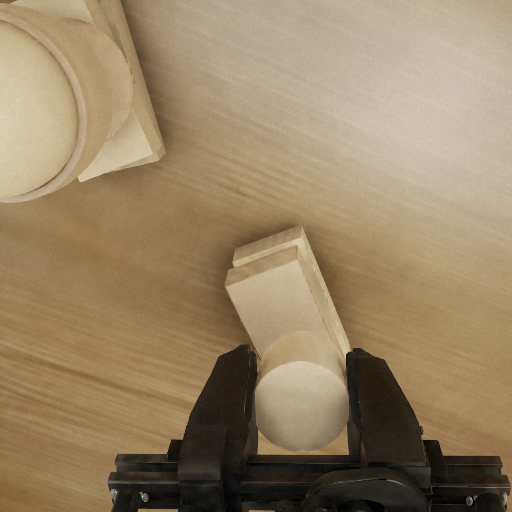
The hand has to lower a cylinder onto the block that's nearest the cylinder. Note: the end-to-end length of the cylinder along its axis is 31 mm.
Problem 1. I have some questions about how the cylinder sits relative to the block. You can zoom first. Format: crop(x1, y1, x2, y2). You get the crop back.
crop(212, 212, 512, 512)
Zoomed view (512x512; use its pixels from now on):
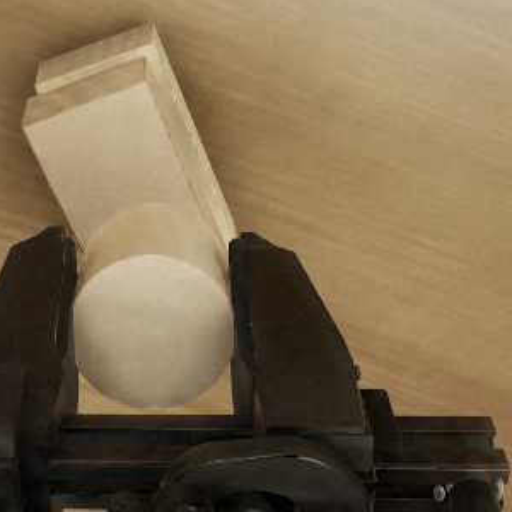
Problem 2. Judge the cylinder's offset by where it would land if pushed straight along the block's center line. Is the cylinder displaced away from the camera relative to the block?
No
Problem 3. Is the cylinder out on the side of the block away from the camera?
No
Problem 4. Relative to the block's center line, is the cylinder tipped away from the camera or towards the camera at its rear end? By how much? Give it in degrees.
towards, 14°
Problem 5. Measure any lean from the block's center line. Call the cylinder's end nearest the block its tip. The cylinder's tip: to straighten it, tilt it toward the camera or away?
Toward, by 14°.
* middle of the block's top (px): (133, 215)
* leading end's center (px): (153, 269)
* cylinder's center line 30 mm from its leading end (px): (152, 330)
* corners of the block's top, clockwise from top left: (19, 126), (146, 79), (240, 300), (121, 337)
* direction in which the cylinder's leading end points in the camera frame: [0.08, -0.16, 0.98]
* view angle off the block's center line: 31°
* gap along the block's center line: 2.6 cm
